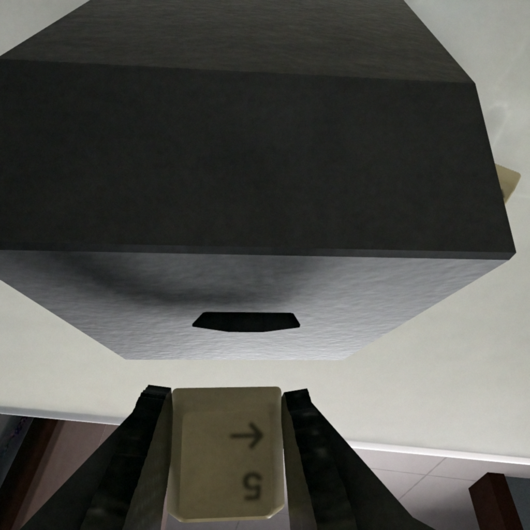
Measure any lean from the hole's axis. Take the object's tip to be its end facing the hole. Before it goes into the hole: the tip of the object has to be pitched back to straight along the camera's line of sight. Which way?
Away from the lens
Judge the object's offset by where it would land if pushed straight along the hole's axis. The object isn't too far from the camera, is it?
No, it isn't.
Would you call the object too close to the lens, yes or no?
Yes
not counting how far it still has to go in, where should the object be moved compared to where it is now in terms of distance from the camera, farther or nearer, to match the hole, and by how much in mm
farther, 1.7 mm
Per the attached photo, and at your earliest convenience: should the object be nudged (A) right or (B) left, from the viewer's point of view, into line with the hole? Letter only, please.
A
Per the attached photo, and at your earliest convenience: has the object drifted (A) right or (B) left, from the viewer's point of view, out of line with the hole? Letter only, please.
B
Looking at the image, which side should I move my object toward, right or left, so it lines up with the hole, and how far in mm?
Right, 3.0 mm
